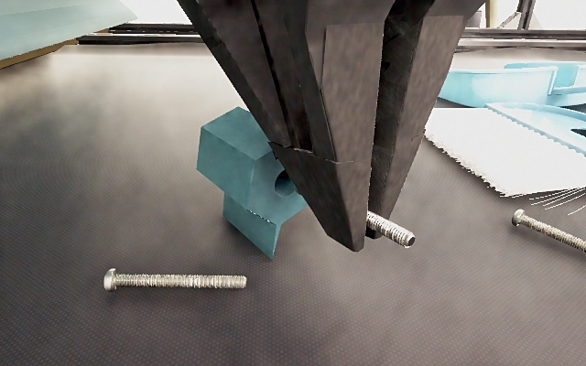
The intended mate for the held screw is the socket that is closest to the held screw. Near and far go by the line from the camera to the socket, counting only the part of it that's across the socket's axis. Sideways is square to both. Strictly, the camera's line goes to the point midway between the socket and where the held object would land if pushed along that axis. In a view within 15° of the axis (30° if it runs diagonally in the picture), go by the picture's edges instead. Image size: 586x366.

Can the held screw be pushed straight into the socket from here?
Not yet. Tilt the held screw's tail end 2.1 degrees down in the image and 2.5 degrees farther from the camera, pivoting on its leading end. Shift the held screw 2.1 mm down in the image. Then push it straight in.
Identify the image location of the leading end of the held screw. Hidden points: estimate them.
(300, 182)
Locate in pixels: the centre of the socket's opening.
(287, 182)
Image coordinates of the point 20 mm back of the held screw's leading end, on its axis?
(344, 206)
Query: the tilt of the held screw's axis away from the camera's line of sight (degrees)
44.1
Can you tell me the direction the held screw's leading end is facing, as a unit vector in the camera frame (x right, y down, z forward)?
[-0.60, -0.33, 0.73]
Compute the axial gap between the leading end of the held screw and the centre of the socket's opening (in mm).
5.0
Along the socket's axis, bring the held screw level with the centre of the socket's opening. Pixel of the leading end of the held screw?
(290, 176)
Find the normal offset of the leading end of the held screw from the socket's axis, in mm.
2.1
